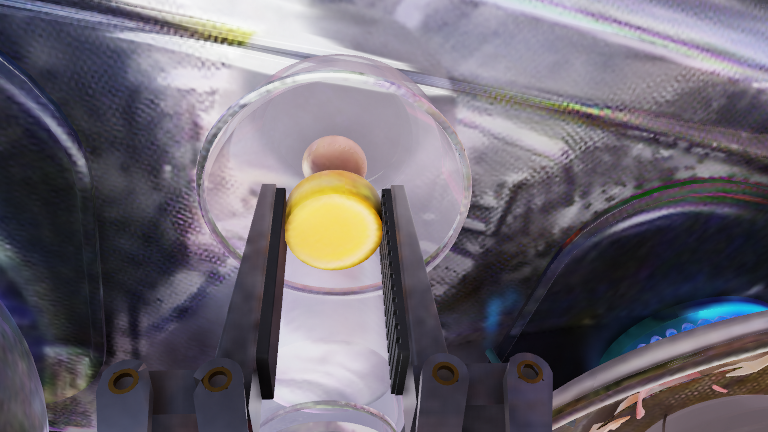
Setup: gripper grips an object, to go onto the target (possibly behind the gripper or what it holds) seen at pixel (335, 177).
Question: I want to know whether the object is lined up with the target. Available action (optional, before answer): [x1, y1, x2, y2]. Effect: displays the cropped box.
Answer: [280, 130, 430, 280]
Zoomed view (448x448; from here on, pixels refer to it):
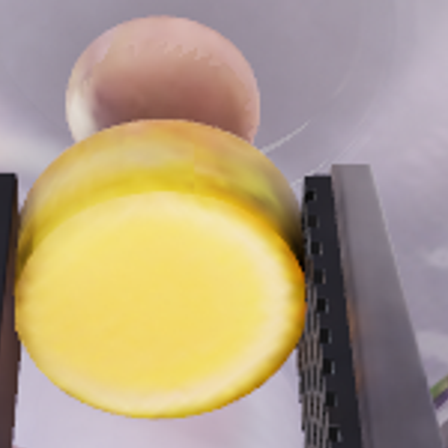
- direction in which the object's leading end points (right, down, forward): [-0.06, -0.58, 0.81]
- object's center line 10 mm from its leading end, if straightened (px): (159,290)
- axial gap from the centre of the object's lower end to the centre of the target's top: 19 mm
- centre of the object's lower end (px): (161,234)
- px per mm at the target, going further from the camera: 6.8
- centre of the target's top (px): (164,140)
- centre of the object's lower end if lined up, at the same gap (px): (161,236)
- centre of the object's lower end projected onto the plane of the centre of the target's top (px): (164,138)
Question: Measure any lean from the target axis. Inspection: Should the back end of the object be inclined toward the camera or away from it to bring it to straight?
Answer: The back end should be inclined 3° away from the camera.
